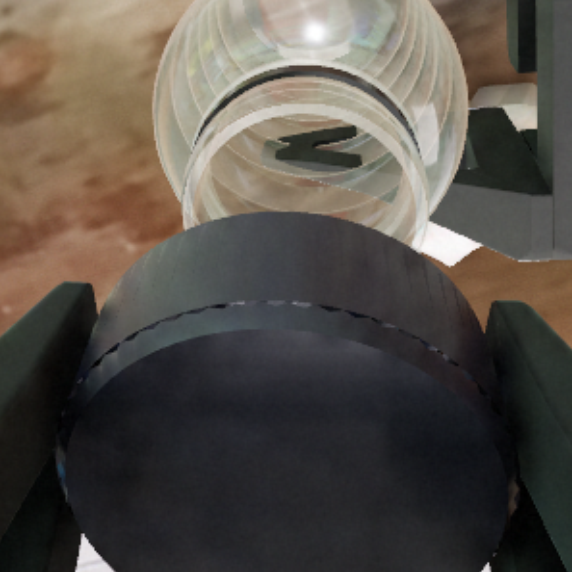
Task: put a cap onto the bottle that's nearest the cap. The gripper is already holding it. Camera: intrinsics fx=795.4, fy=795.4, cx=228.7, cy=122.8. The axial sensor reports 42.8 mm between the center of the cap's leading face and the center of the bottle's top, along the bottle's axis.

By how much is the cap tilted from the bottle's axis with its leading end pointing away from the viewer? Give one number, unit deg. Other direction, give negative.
-6
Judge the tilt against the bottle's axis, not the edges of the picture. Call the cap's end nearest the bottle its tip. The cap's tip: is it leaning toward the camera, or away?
toward
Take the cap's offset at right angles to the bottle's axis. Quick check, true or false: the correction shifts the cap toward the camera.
False
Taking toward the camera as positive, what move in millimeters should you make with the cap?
-3.7 mm
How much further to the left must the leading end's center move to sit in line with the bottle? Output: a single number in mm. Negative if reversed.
-1.2
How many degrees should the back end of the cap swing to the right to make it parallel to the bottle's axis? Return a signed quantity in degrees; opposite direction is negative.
0
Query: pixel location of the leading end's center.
[286, 379]
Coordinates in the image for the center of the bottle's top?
[303, 219]
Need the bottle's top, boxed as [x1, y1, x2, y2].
[182, 102, 428, 324]
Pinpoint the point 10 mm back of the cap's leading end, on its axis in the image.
[282, 463]
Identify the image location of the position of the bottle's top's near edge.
[308, 102]
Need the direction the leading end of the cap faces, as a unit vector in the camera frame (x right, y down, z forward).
[0.10, -0.43, 0.90]
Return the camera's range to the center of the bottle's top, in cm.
12.0 cm
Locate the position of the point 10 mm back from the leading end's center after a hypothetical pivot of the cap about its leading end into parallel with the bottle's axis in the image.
[282, 453]
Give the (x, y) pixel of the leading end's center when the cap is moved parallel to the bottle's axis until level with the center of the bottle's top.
[296, 196]
